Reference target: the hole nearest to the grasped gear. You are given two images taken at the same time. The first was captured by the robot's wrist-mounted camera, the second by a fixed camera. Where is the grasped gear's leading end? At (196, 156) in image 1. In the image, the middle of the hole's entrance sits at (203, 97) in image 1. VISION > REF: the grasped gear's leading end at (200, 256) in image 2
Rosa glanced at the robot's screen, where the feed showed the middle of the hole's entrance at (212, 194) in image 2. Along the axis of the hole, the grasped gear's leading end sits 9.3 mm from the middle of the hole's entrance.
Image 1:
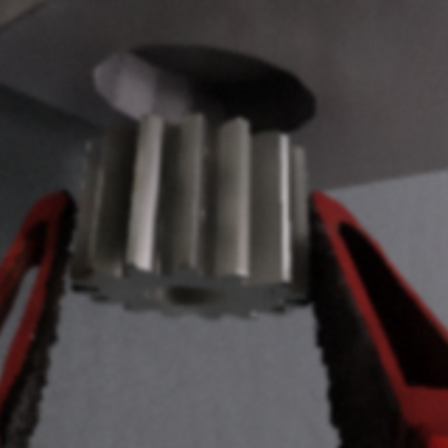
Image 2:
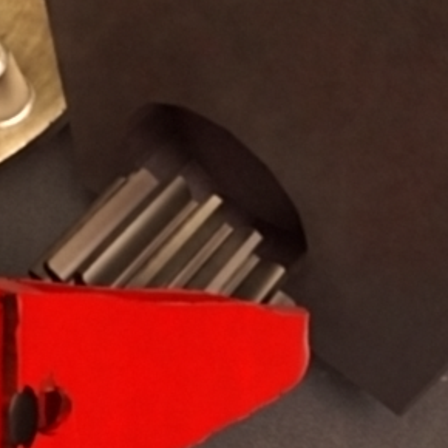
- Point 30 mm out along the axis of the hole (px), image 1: (181, 259)
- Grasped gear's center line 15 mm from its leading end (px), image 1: (192, 236)
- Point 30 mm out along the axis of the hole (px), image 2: (105, 306)
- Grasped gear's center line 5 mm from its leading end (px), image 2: (184, 274)
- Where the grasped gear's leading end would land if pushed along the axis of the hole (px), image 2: (230, 224)
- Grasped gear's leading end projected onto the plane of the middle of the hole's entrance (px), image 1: (202, 112)

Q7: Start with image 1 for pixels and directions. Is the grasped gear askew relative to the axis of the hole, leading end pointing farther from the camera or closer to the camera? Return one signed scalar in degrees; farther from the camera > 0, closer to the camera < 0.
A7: 2

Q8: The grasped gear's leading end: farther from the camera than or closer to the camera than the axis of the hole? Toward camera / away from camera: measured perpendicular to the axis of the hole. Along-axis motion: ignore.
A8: Farther

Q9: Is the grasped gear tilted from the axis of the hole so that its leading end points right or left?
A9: Left

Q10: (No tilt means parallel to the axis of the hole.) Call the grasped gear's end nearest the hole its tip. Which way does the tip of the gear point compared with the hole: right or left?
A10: Left

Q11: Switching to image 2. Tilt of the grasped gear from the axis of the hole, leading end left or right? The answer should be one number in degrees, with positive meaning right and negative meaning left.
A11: -1
